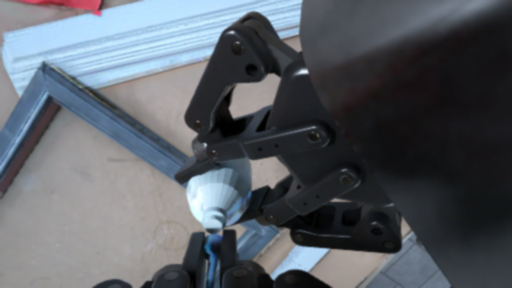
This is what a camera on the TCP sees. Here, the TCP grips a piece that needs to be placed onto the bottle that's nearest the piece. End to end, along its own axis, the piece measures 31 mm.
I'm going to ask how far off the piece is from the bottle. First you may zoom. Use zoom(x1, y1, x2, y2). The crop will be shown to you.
zoom(140, 158, 270, 288)
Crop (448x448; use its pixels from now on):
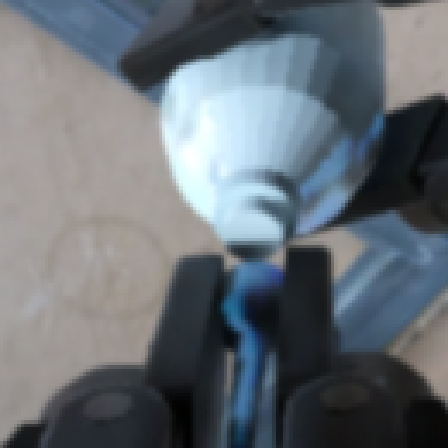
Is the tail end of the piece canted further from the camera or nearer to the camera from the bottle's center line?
nearer
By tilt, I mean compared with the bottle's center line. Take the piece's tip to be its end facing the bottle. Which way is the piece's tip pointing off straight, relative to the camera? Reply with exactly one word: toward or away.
away
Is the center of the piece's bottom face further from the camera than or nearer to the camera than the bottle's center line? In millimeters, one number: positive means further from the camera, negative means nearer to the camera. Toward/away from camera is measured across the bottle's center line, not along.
9.0
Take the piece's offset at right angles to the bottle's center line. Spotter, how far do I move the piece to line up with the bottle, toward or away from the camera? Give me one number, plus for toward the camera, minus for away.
+9.0 mm
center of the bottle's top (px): [252, 236]
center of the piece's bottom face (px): [255, 300]
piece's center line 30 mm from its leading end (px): [236, 443]
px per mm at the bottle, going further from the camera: 5.8
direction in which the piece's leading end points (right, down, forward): [-0.05, -0.27, 0.96]
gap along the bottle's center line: 2.8 mm
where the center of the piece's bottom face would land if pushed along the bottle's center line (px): [257, 288]
